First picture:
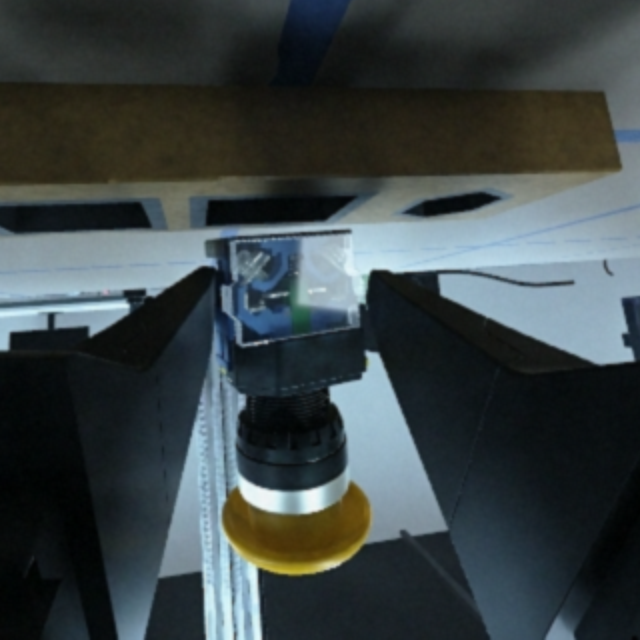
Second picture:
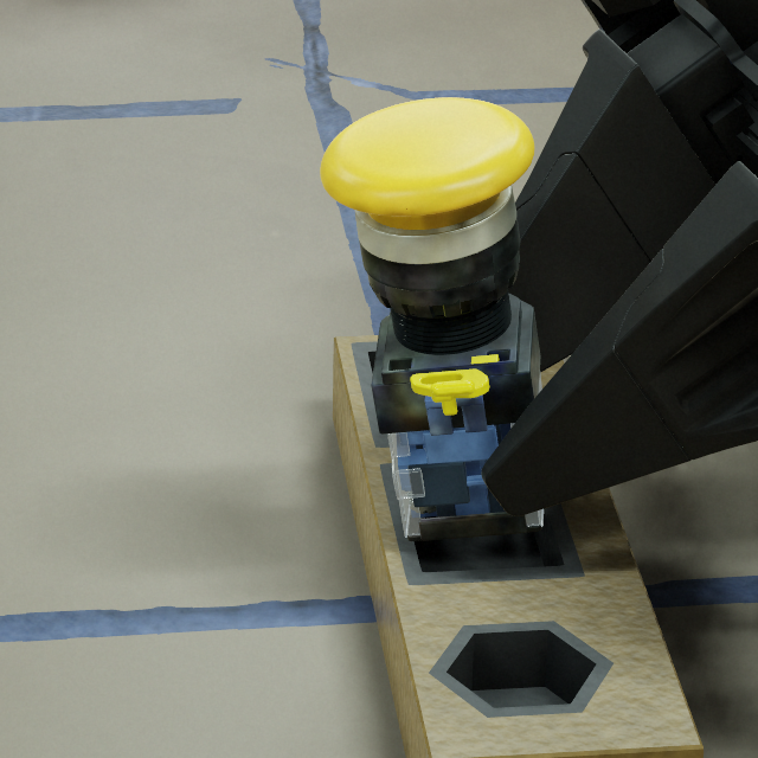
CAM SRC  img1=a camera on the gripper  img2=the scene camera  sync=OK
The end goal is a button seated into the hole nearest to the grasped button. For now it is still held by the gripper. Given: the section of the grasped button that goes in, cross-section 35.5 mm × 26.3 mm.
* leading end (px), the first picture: (274, 234)
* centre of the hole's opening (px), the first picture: (275, 212)
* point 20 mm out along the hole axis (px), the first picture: (281, 287)
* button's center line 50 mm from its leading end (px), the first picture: (288, 424)
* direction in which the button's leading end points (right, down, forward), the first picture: [-0.07, -1.00, 0.01]
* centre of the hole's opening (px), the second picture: (479, 518)
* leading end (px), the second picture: (478, 490)
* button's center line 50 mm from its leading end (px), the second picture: (443, 264)
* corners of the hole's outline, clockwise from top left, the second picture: (397, 473), (533, 467), (564, 565), (421, 572)
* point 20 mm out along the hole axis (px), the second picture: (482, 428)
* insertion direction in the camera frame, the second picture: [-0.02, 0.88, 0.48]
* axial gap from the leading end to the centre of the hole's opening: 6 mm
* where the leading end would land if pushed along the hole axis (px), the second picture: (477, 517)
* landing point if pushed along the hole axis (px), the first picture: (272, 212)

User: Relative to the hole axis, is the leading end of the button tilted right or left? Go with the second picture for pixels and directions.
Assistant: right

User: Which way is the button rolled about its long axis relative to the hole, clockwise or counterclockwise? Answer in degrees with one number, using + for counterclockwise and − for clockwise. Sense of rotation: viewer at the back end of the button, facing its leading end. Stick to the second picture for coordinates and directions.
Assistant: -11

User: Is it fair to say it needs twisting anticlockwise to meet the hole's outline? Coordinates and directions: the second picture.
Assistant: Yes

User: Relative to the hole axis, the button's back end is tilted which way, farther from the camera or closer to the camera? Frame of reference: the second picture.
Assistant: closer

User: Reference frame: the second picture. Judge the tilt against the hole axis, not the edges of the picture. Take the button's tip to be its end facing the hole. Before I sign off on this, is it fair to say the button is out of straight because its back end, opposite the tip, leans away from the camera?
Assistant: No

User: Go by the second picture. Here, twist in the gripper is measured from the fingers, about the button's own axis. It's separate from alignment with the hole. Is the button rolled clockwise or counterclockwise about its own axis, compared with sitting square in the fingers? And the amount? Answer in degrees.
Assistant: clockwise, 19°

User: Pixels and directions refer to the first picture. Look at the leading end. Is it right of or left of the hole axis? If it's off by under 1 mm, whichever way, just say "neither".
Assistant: neither
